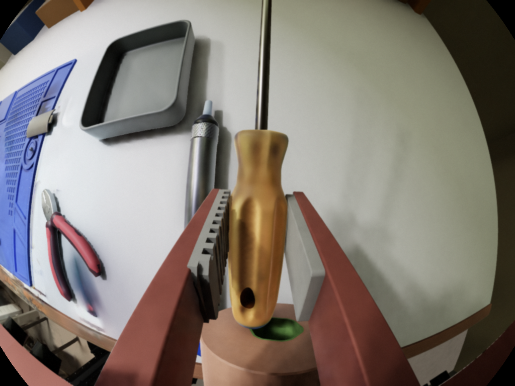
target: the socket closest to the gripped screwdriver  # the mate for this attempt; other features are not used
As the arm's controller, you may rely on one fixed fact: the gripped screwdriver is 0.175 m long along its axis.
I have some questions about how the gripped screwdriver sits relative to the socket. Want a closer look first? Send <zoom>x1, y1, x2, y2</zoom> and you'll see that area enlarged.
<zoom>140, 156, 370, 386</zoom>
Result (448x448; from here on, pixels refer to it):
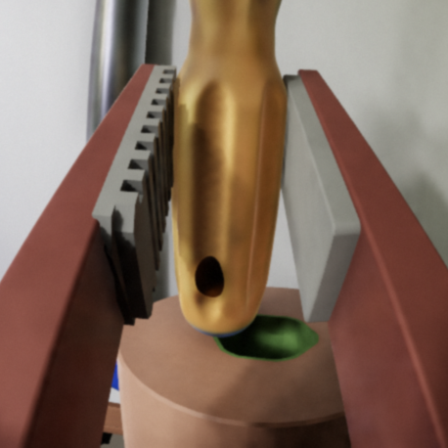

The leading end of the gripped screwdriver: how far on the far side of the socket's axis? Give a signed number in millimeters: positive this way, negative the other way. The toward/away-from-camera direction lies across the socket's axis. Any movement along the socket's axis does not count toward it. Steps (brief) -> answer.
Leading end at (218, 321), socket at (264, 335)
Gap along the axis ≈ 2.0 mm
Pushed straight in, it lands at (218, 328)
Its miss has a component of 5.1 px away from the camera
Scale that way ≈ 1.96 px/mm
Offset = 5.1 / 1.96 = 2.6 mm
=> 2.6

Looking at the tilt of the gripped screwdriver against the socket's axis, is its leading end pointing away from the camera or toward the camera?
away
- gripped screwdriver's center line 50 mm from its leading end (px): (229, 108)
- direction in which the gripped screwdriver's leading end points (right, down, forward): [-0.05, 0.99, 0.13]
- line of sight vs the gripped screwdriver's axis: 47°
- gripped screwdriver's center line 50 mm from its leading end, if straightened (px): (225, 102)
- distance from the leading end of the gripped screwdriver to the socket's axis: 10.6 mm
